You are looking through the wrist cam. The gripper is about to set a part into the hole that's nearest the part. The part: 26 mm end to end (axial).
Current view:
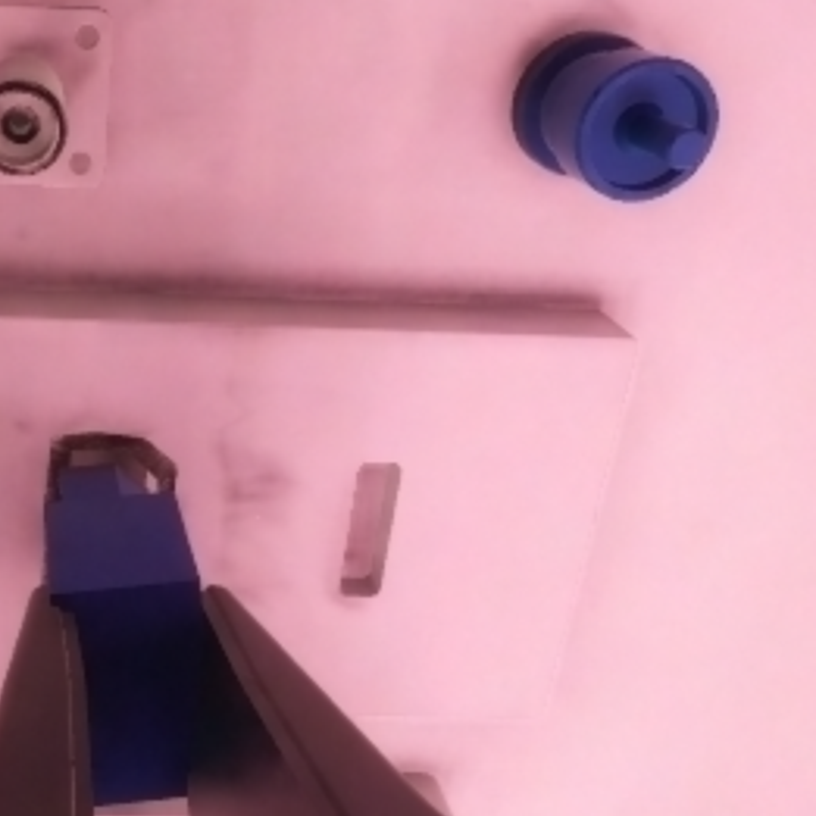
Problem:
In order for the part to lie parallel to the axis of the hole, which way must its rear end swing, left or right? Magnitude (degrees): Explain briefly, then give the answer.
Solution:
Leading end at (108, 541)
20 mm back along its center line: (126, 653)
If it were straight, that would be at (122, 662)
The difference has a component of 5.4 px right
At about 11.59 px/mm, that's 5.4 / 11.59 = 0.5 mm
Its rear end leans asin(0.5 / 20) = 1° that way, so its leading end points left
Answer: Left, 1°
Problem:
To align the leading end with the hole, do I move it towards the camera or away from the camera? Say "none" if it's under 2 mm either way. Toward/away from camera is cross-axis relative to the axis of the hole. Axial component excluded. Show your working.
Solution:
Leading end at (108, 541), hole at (110, 525)
Gap along the axis ≈ 8.5 mm
Pushed straight in, it lands at (103, 500)
Its miss has a component of 26.1 px towards the camera
Scale that way ≈ 8.0 px/mm
Offset = 26.1 / 8.0 = 3.3 mm
Answer: Away
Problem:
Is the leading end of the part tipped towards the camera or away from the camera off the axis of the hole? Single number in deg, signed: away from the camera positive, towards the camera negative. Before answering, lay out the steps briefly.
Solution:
If it were straight, the part would be seen about 31° from end-on
It's seen about 29° from end-on
Its rear end leans 31 - 29 = 2° towards the camera, so its leading end points away from the camera
Answer: 2
